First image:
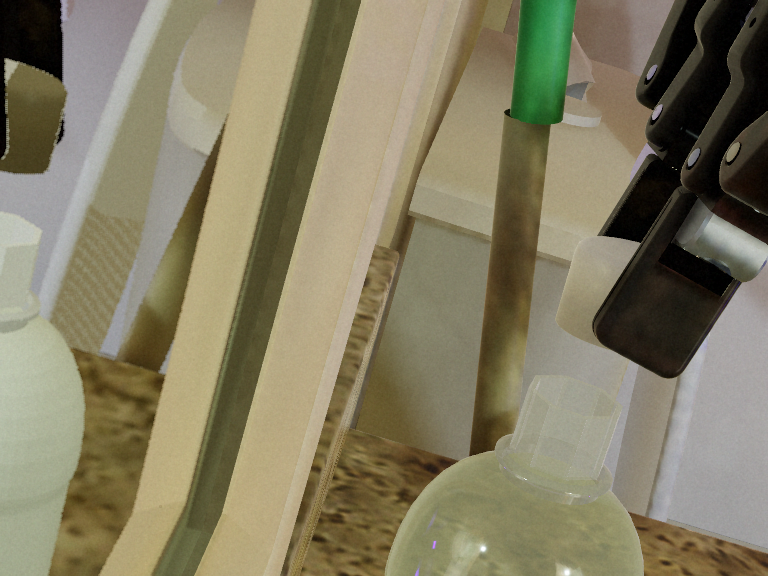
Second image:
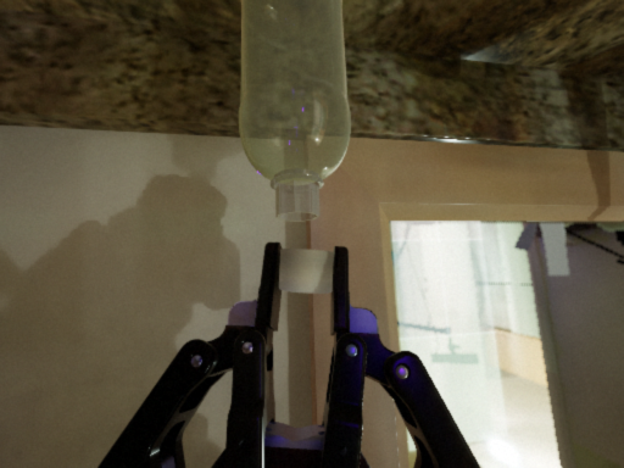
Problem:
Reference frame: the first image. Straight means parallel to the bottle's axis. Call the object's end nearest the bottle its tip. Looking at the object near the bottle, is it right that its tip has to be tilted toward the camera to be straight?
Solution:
No
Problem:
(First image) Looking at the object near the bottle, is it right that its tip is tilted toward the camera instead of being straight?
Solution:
Yes
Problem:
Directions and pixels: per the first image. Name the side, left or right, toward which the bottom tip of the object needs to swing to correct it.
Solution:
left
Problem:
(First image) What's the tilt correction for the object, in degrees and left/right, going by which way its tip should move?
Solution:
3° left
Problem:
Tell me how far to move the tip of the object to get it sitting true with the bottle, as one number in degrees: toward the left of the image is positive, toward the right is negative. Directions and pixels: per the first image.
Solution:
3°
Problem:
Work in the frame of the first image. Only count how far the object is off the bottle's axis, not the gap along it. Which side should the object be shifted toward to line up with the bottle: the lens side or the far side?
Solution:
the far side
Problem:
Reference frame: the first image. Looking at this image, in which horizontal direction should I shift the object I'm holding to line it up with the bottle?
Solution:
To the left.
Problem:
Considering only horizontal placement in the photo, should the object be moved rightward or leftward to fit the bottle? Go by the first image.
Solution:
It should be moved leftward.
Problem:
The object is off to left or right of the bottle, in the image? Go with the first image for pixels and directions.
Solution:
Right
